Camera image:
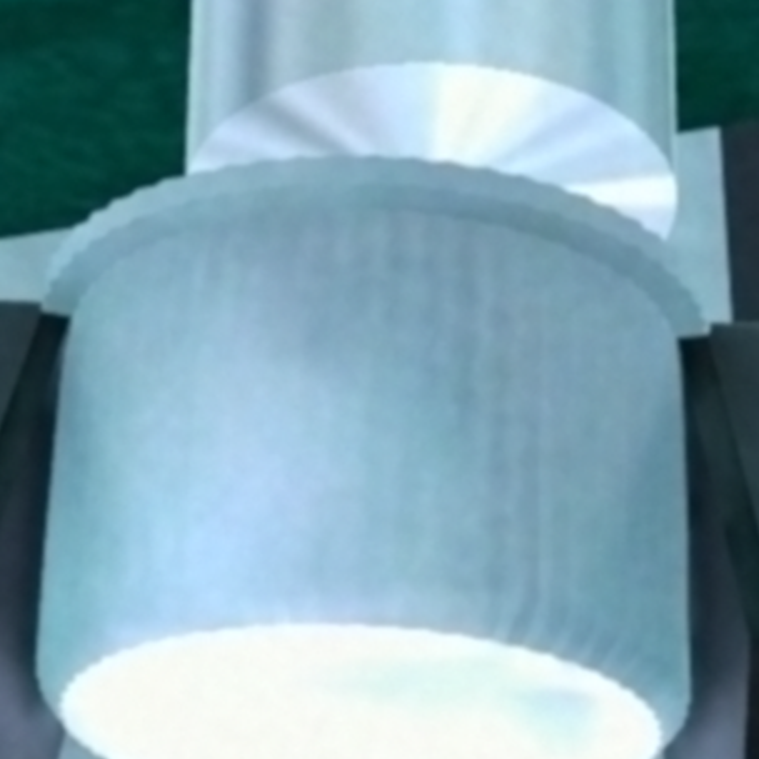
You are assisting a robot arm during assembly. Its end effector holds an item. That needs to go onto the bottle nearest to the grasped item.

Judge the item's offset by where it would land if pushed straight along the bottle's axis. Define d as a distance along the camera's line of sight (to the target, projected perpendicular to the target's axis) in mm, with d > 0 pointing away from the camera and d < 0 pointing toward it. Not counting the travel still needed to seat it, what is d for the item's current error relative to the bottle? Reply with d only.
1.5
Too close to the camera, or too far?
Too far.
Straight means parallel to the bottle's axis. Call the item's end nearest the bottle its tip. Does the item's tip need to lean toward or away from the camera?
It needs to lean away from the camera.
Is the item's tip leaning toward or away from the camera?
It's leaning toward the camera.
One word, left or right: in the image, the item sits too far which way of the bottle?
left
